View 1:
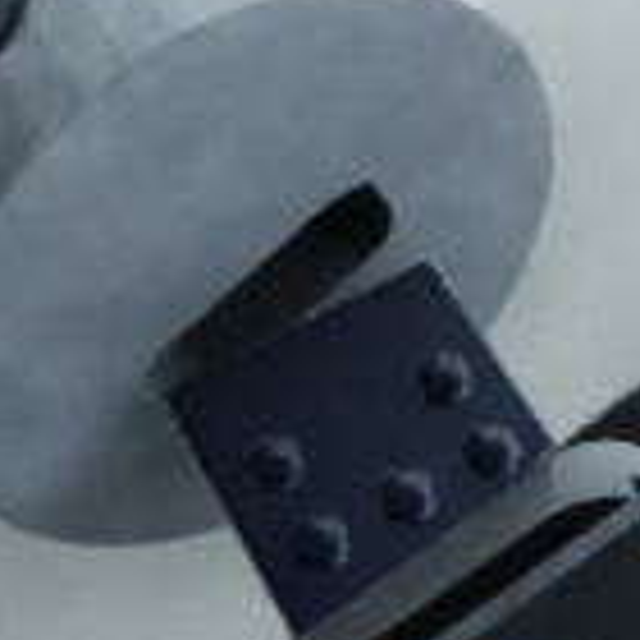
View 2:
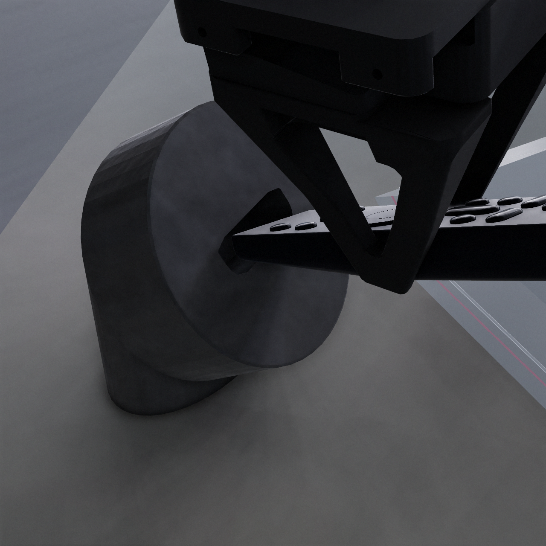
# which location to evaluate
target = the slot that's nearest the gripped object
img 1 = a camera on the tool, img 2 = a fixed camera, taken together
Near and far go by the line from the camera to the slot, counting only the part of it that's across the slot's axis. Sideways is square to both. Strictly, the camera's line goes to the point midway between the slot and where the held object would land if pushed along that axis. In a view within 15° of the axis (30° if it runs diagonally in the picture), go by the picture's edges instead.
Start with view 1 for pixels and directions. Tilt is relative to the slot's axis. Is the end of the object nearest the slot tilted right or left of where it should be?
right
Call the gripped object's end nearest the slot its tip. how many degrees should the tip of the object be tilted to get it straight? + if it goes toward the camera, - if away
-10.3°
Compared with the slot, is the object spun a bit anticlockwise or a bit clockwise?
clockwise
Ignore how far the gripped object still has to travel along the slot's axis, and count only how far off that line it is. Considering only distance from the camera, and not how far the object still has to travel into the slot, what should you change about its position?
Move it closer to the camera
